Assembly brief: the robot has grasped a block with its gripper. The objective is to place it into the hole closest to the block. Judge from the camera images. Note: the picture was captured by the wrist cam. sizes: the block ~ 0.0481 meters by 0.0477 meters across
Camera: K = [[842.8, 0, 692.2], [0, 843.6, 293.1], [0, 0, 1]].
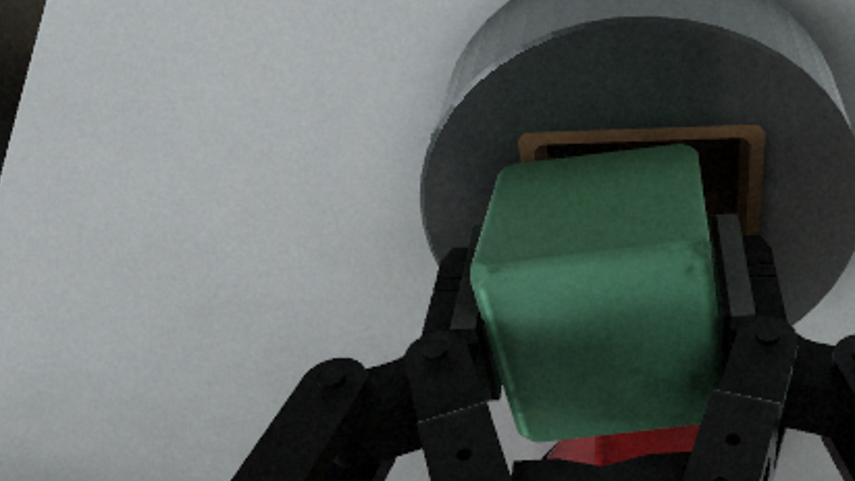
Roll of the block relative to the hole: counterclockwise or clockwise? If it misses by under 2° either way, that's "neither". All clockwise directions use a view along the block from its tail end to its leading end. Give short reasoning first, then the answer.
Across its leading end, its midline runs from [521, 247] to [704, 225]
Matched to the hole, that would run from [519, 239] to [705, 232]
So it's rolled about 5° counterclockwise
So: Counterclockwise

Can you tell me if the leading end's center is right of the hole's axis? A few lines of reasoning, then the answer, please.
Leading end at [612, 236], hole at [646, 227]
Gap along the axis ≈ 3.7 mm
Pushed straight in, it lands at [613, 227]
Its miss has a component of 33.9 px left
Scale that way ≈ 3.87 px/mm
Offset = 33.9 / 3.87 = 8.8 mm
So: No

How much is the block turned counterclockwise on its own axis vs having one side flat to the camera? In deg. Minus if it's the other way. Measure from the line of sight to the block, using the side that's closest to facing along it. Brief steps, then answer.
Across its leading end, its midline runs from [521, 247] to [704, 225]
Square to the camera, that would run from [519, 231] to [704, 241]
So it's rolled about 11° counterclockwise
So: 11

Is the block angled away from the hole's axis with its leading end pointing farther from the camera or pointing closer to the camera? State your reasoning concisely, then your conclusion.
Leading end at [612, 236]
30 mm back along its center line: [609, 304]
If it were straight, that would be at [611, 319]
The difference has a component of 13.7 px closer to the camera
At about 3.15 px/mm, that's 13.7 / 3.15 = 4.3 mm
Its tail end leans asin(4.3 / 30) = 8° that way, so its leading end points farther from the camera
So: Farther

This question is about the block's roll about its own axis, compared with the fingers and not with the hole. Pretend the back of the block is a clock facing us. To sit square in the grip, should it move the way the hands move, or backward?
It should move the way the hands move, 6°.

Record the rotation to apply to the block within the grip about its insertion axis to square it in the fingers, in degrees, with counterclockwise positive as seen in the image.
-6°
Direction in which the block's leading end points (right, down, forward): [-0.05, -0.57, 0.82]
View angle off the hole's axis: 39°
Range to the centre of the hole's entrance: 22.0 cm
